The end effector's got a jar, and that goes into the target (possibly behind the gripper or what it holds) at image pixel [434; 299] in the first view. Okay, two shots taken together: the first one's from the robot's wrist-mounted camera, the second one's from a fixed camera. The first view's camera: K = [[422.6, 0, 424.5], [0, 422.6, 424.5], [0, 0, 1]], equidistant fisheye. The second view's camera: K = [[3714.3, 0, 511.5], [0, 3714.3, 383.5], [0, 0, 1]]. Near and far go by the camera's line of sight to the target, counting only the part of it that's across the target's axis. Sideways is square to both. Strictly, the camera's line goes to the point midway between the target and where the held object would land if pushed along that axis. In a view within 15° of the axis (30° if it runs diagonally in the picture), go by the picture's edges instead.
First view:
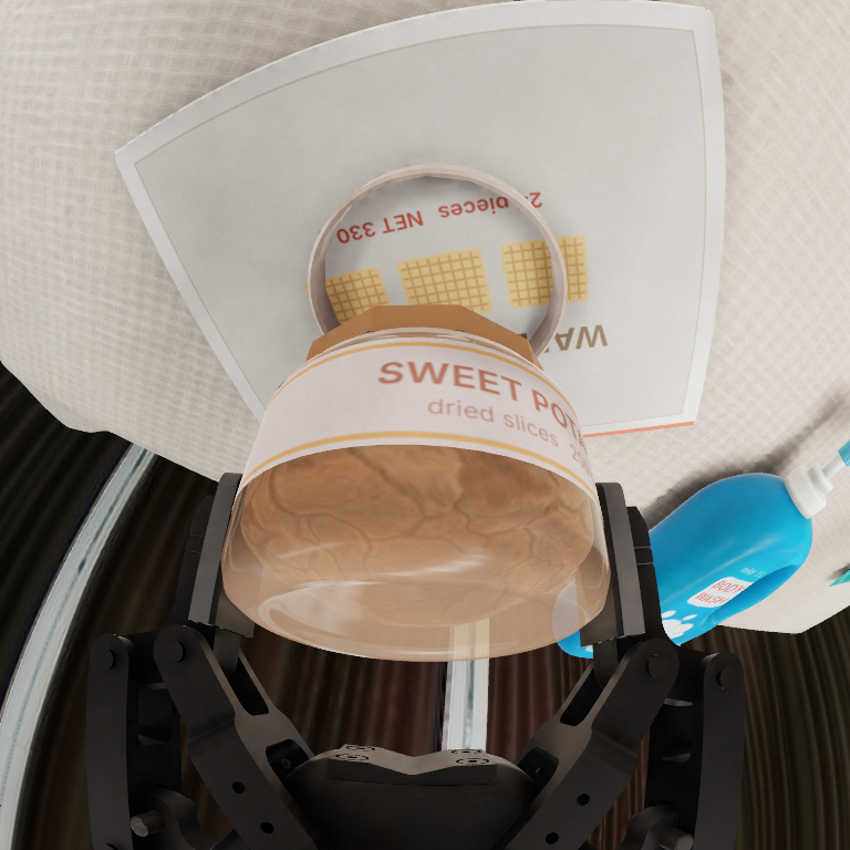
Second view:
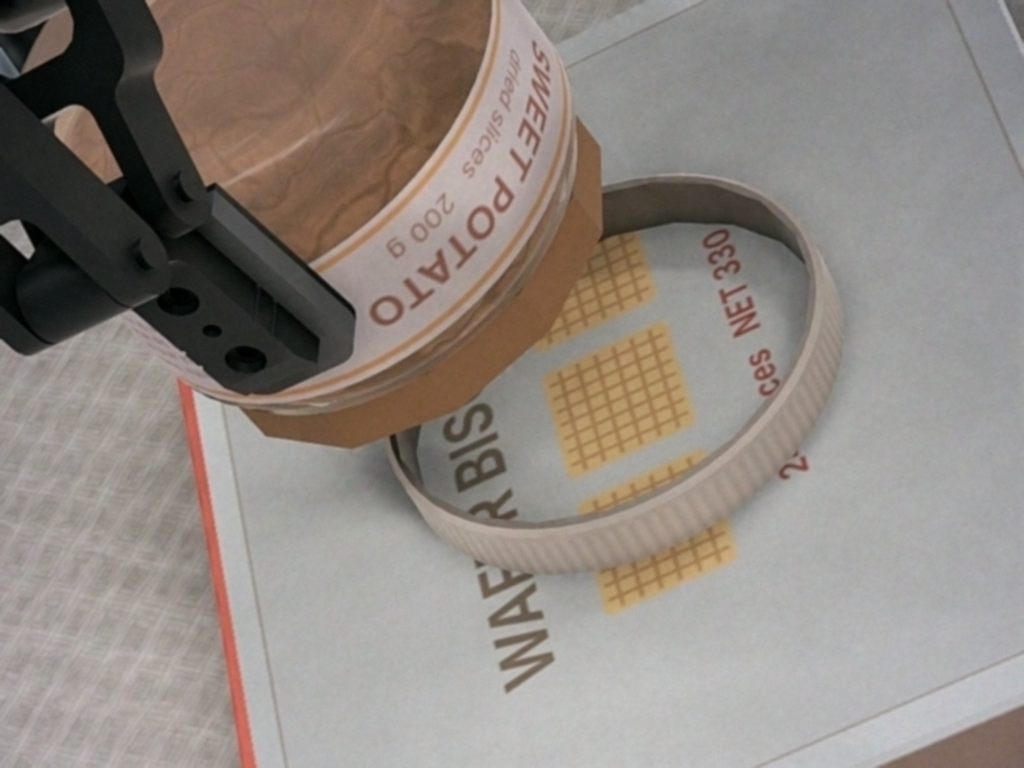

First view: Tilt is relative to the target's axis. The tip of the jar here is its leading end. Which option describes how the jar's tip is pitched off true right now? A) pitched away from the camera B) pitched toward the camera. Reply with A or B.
B
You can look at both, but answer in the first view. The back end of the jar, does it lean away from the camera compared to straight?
Yes
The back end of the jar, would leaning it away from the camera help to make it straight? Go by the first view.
No
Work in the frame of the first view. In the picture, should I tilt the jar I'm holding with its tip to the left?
No
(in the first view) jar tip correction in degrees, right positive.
4
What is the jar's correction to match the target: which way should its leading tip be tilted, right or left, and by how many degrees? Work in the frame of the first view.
Right, 4 degrees
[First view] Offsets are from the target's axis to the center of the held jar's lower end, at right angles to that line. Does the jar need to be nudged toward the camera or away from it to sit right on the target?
Toward it
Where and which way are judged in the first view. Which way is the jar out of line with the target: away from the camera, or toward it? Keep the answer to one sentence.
It is out of line away from the camera.
